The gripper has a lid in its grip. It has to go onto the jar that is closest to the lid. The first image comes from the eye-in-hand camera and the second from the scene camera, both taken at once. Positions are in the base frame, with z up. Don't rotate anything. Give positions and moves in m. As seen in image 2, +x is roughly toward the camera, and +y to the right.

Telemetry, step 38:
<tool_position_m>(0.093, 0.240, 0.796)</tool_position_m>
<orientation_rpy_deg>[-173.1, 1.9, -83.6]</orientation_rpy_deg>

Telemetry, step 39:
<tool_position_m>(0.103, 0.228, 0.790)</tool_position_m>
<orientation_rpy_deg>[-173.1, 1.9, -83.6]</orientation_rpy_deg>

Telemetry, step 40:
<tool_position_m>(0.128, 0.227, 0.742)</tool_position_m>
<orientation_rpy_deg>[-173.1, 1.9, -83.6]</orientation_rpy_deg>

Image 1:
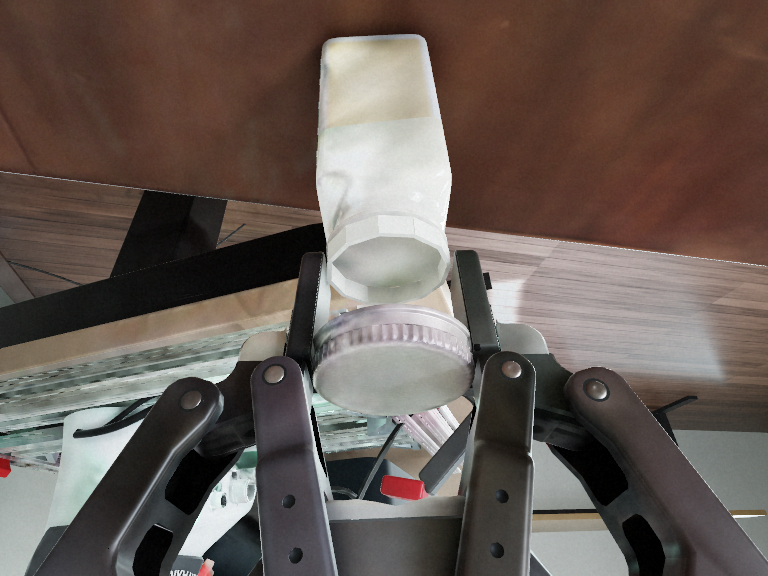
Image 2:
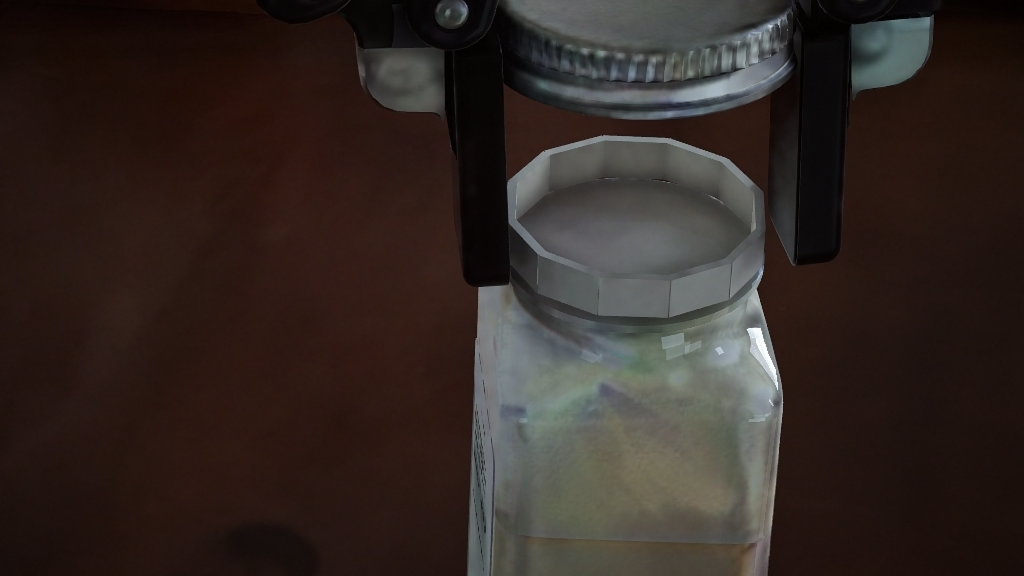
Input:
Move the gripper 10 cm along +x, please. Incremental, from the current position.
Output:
(0.100, 0.000, 0.000)
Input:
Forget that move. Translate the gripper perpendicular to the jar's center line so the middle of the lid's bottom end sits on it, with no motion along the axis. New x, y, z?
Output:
(0.128, 0.227, 0.742)
